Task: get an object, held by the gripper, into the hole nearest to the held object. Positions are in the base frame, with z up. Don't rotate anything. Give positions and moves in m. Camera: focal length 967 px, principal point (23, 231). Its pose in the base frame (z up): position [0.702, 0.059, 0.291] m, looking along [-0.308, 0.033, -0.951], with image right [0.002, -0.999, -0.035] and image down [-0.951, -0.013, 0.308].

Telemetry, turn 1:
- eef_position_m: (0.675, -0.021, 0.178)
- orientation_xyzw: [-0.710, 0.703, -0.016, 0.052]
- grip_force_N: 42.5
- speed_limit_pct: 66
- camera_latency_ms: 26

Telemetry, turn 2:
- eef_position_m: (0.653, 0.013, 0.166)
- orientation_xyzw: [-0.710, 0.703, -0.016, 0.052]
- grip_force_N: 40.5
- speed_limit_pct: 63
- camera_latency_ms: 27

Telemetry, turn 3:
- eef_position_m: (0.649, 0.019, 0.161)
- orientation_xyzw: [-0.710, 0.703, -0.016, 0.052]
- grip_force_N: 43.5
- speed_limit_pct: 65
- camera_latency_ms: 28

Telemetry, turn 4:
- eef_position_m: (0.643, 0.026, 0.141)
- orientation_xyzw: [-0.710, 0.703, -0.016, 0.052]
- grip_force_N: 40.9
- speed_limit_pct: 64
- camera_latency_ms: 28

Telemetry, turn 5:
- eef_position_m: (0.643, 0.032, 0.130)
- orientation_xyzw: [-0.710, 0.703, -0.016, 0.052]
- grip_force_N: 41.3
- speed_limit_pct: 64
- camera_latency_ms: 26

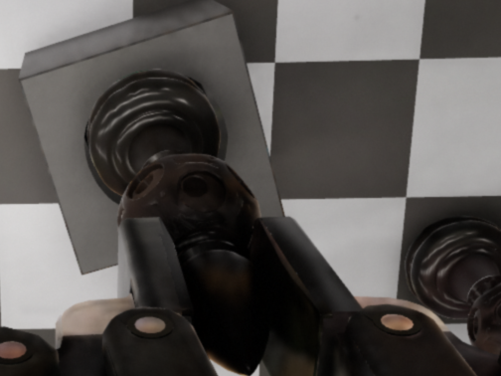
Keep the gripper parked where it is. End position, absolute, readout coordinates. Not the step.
(0.643, 0.032, 0.130)
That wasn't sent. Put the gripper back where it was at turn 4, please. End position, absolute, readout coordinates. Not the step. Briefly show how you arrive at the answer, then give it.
Now at (0.643, 0.032, 0.130)
Move by (0.000, -0.006, 0.011)
x: 0.643 + 0.000 = 0.643
y: 0.032 - 0.006 = 0.026
z: 0.130 + 0.011 = 0.141
Answer: (0.643, 0.026, 0.141)
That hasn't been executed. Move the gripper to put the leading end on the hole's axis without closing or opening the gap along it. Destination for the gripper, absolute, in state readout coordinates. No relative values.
(0.638, 0.029, 0.130)
